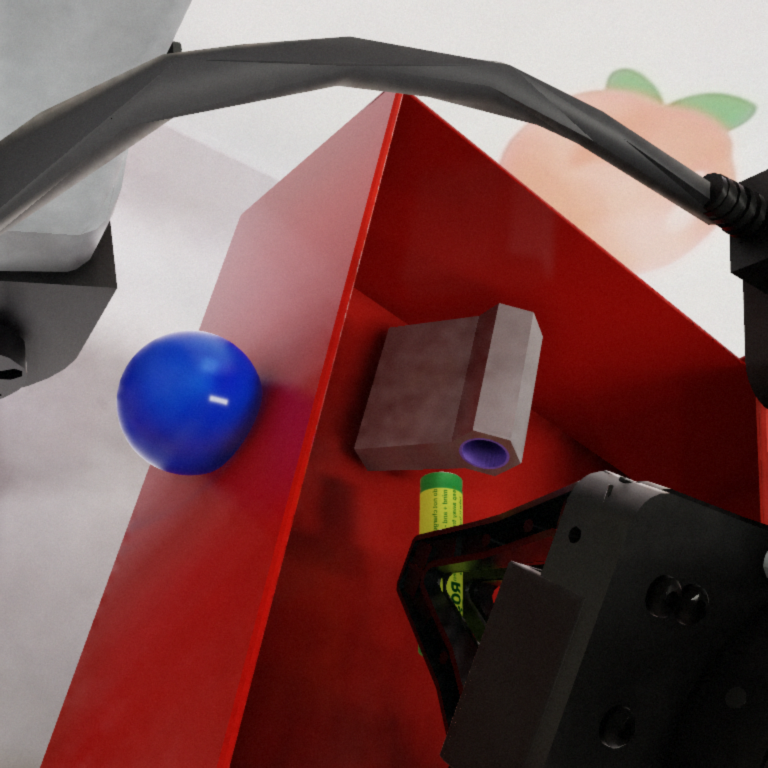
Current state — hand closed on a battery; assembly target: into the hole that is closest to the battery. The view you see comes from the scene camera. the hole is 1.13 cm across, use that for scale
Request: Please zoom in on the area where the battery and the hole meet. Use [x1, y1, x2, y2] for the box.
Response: [320, 360, 570, 610]
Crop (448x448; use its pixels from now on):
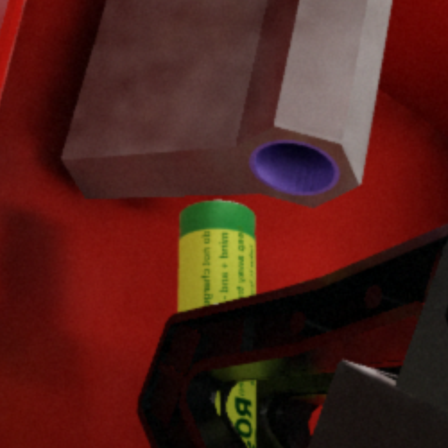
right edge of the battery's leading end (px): [254, 207]
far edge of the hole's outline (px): [288, 191]
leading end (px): [217, 206]
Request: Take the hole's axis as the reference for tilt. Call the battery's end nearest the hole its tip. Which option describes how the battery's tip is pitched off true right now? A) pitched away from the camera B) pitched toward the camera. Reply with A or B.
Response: B
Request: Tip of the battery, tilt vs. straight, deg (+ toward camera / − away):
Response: 12°
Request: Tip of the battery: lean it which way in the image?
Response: Right
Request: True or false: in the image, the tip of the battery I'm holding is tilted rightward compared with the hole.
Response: False
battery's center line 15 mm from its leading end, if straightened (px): [196, 298]
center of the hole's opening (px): [294, 168]
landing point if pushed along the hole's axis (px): [230, 148]
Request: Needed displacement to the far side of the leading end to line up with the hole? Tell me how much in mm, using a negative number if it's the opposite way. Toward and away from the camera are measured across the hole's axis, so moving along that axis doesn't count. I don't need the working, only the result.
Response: 1.4
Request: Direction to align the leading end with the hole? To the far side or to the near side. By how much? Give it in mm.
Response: 1.4 mm to the far side
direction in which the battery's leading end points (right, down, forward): [0.02, -0.89, 0.46]
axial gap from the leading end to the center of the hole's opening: 10.0 mm
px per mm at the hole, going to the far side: 4.2
